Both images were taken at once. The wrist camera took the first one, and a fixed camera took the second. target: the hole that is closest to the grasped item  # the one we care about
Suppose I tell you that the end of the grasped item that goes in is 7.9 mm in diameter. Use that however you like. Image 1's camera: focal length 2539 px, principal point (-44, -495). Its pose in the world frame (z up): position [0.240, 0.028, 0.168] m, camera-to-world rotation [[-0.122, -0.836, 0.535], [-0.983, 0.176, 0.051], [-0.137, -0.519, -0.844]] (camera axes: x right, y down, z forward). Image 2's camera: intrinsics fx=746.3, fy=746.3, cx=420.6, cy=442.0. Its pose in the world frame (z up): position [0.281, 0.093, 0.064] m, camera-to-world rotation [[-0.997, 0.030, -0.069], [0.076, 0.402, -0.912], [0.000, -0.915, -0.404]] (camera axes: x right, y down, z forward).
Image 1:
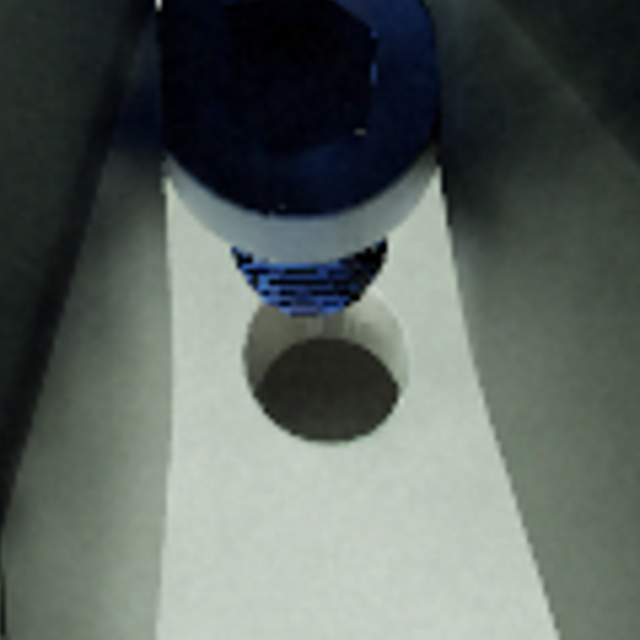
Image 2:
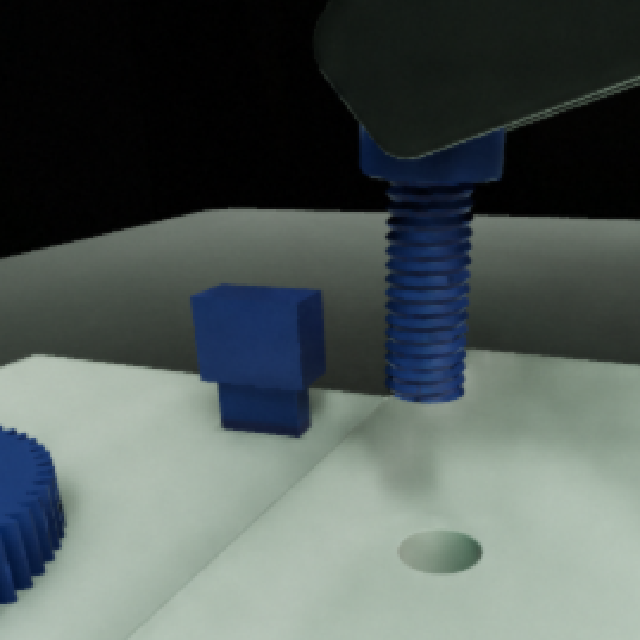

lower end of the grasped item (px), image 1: (307, 235)
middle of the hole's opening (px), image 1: (326, 358)
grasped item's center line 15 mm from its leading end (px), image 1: (300, 153)
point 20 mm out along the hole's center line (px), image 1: (320, 262)
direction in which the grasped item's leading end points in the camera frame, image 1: [0.14, 0.49, 0.86]
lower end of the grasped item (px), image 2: (424, 389)
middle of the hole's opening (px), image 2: (439, 549)
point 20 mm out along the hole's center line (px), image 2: (442, 375)
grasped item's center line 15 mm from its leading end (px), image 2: (429, 233)
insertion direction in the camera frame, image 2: [0.00, 0.91, 0.40]
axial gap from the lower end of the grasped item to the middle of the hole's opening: 18.7 mm
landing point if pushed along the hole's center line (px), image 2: (423, 551)
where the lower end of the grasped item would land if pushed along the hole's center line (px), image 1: (314, 327)

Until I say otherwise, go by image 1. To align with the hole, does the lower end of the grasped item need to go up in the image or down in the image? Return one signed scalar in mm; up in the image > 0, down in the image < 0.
-1.7

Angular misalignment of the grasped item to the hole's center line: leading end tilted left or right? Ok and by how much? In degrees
0°

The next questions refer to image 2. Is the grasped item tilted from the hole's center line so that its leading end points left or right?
left
